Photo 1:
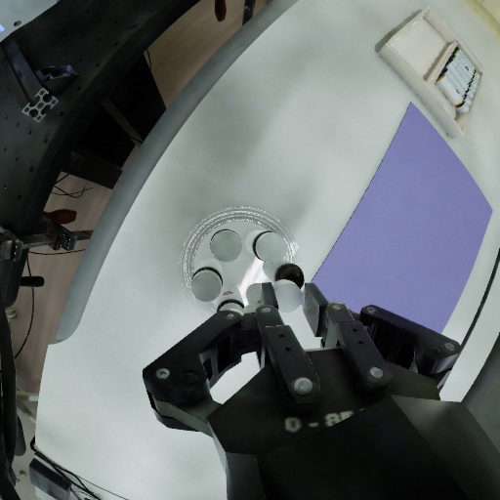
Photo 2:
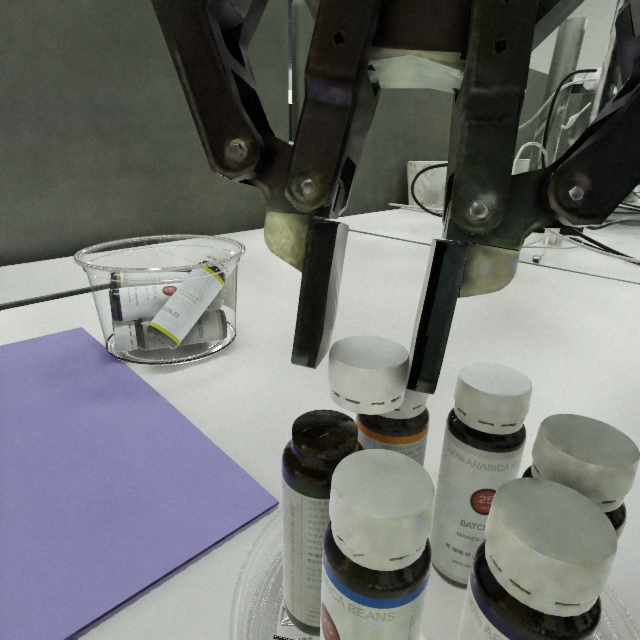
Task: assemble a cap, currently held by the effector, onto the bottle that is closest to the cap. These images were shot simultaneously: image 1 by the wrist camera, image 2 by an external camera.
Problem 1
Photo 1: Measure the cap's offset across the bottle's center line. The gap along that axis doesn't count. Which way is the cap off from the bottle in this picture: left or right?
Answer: left
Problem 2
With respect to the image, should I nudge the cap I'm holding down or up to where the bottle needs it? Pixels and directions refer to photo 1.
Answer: up
